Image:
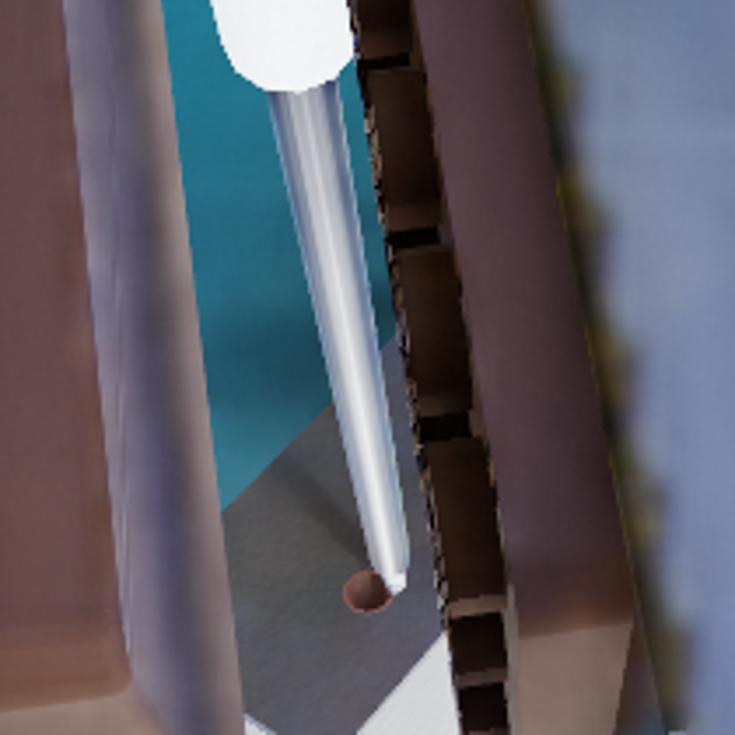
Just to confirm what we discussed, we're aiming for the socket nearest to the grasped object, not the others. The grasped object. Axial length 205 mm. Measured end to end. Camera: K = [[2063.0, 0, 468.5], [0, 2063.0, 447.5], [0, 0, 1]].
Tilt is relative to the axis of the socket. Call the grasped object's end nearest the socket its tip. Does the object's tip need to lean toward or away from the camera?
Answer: It needs to lean toward the camera.
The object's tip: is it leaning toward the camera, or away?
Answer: away
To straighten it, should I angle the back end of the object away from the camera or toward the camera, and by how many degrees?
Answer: Away from the camera, 20 degrees
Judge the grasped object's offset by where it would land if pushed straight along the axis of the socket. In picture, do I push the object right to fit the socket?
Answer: No
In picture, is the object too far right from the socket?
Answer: Yes
